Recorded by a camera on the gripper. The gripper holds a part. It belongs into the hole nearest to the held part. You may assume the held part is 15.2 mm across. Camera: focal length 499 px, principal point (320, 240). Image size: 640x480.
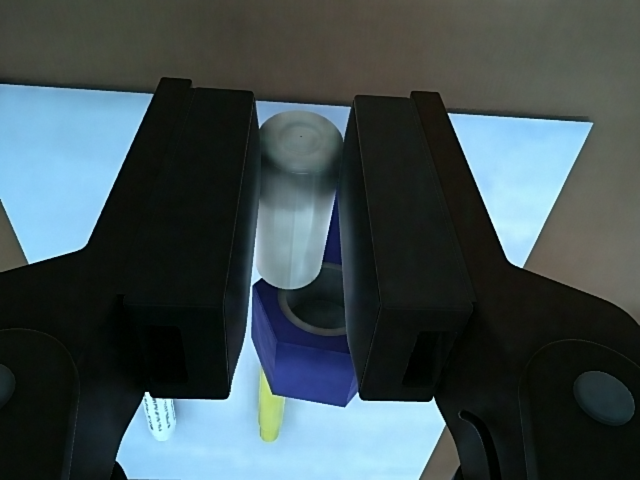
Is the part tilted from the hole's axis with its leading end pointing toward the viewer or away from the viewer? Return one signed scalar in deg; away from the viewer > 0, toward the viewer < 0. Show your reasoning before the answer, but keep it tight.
If it were straight, the part would be seen about 45° from end-on
It's seen about 32° from end-on
Its rear end leans 45 - 32 = 13° toward the viewer, so its leading end points away from the viewer
Final answer: 13
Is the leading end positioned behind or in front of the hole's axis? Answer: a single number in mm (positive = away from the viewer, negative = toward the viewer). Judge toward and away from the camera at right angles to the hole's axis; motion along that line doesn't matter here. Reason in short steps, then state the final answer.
Leading end at (288, 261), hole at (326, 296)
Gap along the axis ≈ 14.9 mm
Pushed straight in, it lands at (284, 303)
Its miss has a component of 12.3 px toward the viewer
Scale that way ≈ 2.99 px/mm
Offset = 12.3 / 2.99 = 4.1 mm
Final answer: -4.1
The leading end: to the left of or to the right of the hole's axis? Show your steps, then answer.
Leading end at (288, 261), hole at (326, 296)
Gap along the axis ≈ 14.9 mm
Pushed straight in, it lands at (284, 303)
Its miss has a component of 40.3 px to the left
Scale that way ≈ 3.95 px/mm
Offset = 40.3 / 3.95 = 10.2 mm
Final answer: Left
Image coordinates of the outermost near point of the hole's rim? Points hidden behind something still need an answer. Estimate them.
(323, 328)
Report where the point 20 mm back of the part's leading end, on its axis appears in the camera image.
(293, 207)
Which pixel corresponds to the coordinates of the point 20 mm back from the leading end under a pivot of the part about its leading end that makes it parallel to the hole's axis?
(294, 191)
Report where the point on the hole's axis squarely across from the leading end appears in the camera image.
(333, 254)
